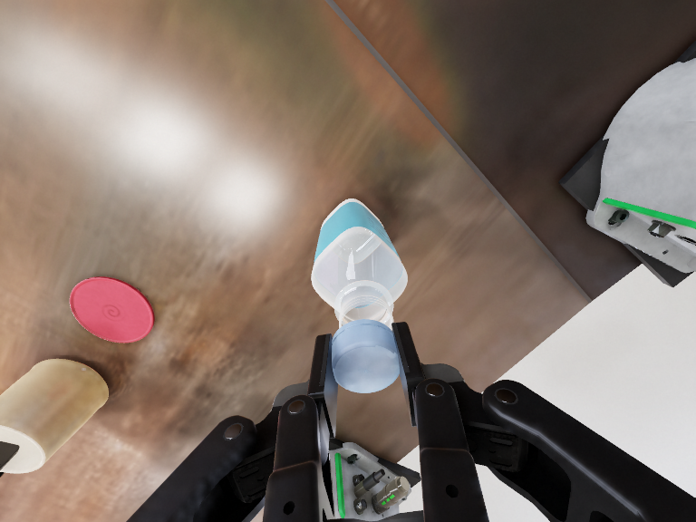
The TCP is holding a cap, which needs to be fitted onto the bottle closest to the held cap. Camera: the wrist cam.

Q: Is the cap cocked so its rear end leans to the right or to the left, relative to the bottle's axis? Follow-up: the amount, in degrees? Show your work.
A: Leading end at [363, 344]
10 mm back along its center line: [365, 360]
If it were straight, that would be at [365, 359]
The difference has a component of 0.2 px to the left
At about 2.24 px/mm, that's 0.2 / 2.24 = 0.1 mm
Its rear end leans asin(0.1 / 10) = 1° that way, so its leading end points to the right
Answer: 1 deg left

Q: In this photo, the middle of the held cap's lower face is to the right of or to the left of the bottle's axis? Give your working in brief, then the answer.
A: Leading end at [363, 344], bottle at [366, 325]
Gap along the axis ≈ 6.0 mm
Pushed straight on, it lands at [362, 336]
Its miss has a component of 5.5 px to the left
Scale that way ≈ 2.03 px/mm
Offset = 5.5 / 2.03 = 2.7 mm
Answer: left

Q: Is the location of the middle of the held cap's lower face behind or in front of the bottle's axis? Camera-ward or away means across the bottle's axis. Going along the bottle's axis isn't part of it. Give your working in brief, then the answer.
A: Leading end at [363, 344], bottle at [366, 325]
Gap along the axis ≈ 6.0 mm
Pushed straight on, it lands at [362, 336]
Its miss has a component of 9.9 px away from the viewer
Scale that way ≈ 1.64 px/mm
Offset = 9.9 / 1.64 = 6.0 mm
Answer: behind

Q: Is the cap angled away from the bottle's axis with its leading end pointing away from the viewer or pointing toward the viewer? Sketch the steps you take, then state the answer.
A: Leading end at [363, 344]
10 mm back along its center line: [365, 360]
If it were straight, that would be at [365, 359]
The difference has a component of 0.7 px away from the viewer
At about 1.72 px/mm, that's 0.7 / 1.72 = 0.4 mm
Its rear end leans asin(0.4 / 10) = 2° that way, so its leading end points toward the viewer
Answer: toward
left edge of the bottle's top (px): [339, 329]
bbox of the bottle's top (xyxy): [339, 302, 393, 347]
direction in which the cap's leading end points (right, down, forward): [-0.03, -0.44, 0.90]
